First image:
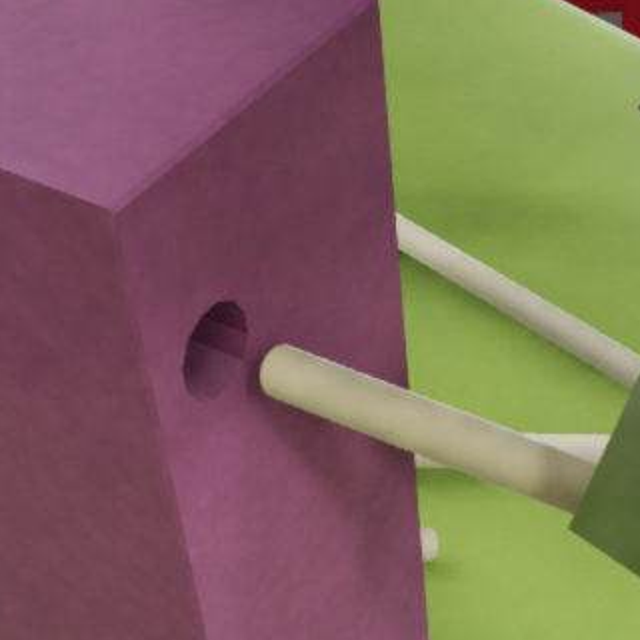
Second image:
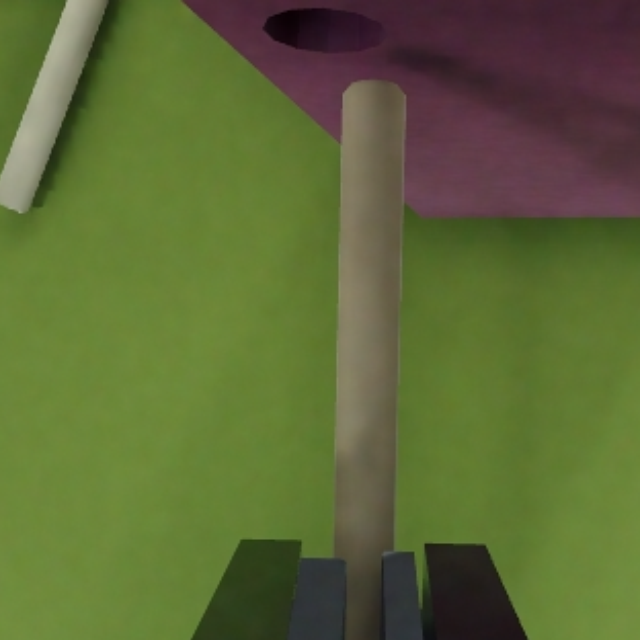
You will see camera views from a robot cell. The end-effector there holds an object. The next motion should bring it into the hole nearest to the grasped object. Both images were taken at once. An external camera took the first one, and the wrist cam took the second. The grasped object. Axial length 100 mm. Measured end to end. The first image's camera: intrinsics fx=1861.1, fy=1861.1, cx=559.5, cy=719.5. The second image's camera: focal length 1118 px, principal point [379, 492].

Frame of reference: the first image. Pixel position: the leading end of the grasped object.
[272, 368]

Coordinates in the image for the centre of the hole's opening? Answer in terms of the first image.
[216, 351]

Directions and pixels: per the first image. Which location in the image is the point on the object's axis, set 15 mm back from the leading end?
[438, 432]

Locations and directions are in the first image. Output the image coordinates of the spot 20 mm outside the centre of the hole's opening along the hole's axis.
[438, 440]

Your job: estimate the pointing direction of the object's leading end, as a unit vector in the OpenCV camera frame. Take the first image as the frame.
[-0.88, -0.38, 0.30]

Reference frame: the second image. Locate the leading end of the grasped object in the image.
[374, 87]

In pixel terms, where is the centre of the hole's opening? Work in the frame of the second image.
[325, 31]

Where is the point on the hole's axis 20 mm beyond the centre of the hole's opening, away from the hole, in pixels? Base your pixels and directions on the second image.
[312, 342]

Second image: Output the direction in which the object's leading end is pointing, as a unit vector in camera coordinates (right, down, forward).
[0.02, -1.00, -0.06]

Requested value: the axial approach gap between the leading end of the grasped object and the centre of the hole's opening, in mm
2.9 mm

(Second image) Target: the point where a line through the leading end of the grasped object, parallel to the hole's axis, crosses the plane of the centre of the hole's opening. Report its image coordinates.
[376, 42]

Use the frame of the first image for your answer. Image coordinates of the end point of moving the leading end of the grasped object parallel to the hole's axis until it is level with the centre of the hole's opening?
[241, 356]

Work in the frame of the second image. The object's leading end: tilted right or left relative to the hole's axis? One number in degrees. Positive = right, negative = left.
-1

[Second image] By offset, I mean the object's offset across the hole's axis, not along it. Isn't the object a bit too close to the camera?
No

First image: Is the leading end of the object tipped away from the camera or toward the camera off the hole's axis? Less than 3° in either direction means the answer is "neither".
neither

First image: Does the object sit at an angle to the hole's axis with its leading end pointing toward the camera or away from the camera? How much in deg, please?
toward, 1°
